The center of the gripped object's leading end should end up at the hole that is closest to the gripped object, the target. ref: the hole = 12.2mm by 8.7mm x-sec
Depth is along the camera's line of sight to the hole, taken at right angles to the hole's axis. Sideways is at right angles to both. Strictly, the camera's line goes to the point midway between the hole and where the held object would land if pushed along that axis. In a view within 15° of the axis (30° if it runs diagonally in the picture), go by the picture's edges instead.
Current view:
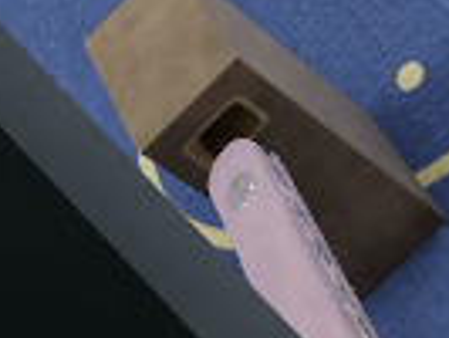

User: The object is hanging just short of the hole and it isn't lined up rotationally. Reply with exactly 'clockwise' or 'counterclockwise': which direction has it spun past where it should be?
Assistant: counterclockwise
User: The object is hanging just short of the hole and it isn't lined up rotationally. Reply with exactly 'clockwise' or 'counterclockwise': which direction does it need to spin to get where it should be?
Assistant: clockwise
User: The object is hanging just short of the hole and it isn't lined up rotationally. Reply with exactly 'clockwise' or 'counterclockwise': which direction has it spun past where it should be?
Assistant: counterclockwise
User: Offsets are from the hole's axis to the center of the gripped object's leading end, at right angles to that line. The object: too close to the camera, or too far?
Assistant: Too close
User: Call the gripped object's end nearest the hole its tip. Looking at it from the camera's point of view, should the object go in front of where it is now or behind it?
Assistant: behind
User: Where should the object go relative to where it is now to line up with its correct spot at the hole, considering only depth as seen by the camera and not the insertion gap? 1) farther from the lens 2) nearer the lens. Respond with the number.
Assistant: 1
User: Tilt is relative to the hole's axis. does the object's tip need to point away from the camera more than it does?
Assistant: no
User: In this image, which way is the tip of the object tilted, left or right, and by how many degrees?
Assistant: Right, 2.4 degrees
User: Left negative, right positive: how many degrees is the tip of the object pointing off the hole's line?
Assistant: 2.4°
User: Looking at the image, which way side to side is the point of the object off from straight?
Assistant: Right
